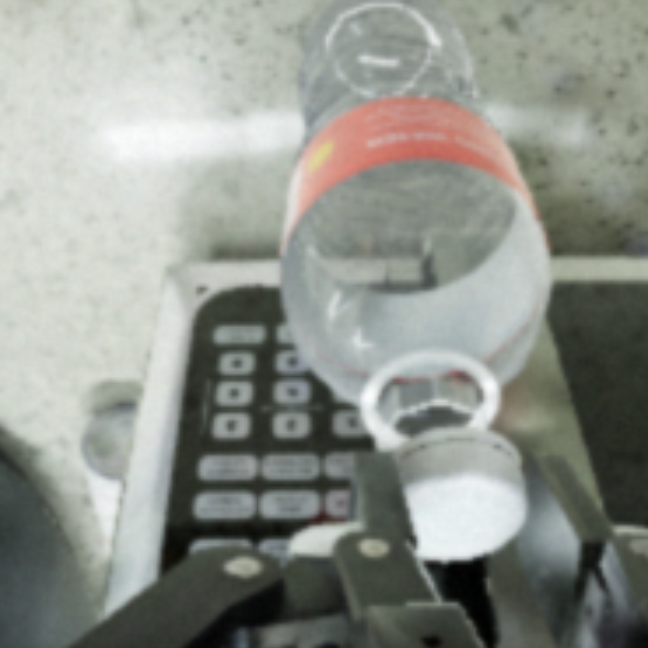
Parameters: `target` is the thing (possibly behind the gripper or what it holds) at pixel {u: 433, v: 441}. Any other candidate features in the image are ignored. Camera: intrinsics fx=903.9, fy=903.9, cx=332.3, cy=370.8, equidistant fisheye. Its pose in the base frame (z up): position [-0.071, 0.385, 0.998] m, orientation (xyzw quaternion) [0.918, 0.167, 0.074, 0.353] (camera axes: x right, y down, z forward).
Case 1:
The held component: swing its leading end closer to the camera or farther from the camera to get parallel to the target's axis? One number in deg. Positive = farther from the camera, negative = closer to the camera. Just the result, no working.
0.6

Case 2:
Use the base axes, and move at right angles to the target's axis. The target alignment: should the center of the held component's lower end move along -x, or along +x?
-x

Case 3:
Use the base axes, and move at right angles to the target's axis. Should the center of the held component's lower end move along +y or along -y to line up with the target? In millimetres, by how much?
1.2 mm +y

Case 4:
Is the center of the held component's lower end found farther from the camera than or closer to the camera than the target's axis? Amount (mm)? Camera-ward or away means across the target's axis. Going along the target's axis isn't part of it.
2.9 mm farther

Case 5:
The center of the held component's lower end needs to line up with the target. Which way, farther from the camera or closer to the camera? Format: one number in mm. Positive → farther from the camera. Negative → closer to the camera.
-2.9

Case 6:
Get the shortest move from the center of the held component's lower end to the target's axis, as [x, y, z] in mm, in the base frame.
[-3.5, 1.2, 0.0]

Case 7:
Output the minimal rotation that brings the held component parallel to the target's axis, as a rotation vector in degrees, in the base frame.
[0, 0, 0]

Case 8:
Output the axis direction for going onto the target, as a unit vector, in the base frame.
[0.00, 0.00, -1.00]
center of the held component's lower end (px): (450, 474)
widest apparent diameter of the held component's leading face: 143 px
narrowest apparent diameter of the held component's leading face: 93 px
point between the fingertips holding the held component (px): (454, 500)
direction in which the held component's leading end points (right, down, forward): [-0.02, -0.68, 0.73]
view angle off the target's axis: 47.2 degrees
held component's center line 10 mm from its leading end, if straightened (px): (456, 514)
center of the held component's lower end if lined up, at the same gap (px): (436, 466)
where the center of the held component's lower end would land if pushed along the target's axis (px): (446, 449)
